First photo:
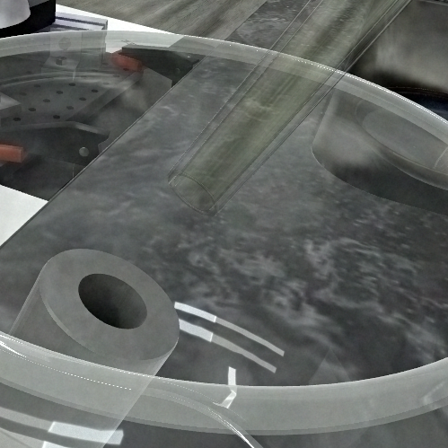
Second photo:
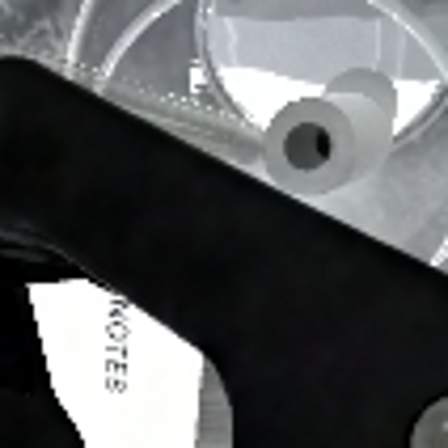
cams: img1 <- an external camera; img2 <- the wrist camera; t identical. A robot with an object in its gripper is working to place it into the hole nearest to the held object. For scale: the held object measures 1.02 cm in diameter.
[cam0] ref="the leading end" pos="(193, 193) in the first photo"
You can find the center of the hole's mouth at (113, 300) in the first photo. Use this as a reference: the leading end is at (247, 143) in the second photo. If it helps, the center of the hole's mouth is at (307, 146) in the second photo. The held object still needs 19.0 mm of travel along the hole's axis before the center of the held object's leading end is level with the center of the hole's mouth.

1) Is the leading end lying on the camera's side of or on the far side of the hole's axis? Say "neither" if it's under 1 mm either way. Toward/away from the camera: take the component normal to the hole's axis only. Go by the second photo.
Far side
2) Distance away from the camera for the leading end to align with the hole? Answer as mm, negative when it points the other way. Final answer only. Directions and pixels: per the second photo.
-8.8
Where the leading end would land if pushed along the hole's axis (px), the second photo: (272, 139)
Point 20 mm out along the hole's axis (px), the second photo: (283, 151)
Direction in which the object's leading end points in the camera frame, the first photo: [-0.56, 0.67, 0.49]
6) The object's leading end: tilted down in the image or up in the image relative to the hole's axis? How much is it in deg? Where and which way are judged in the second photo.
8 degrees down
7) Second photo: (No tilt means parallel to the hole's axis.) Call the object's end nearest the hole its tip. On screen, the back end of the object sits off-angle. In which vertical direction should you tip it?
Down
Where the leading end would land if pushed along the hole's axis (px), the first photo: (139, 278)
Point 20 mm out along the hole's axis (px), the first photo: (172, 204)
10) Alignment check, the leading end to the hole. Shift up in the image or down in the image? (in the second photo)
Down
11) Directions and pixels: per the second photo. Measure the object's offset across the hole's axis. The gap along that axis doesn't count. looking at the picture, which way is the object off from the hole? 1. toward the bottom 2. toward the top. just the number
2
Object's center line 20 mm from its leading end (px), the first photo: (276, 96)
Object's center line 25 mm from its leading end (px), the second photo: (211, 133)
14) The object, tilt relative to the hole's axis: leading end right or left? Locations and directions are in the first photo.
Left
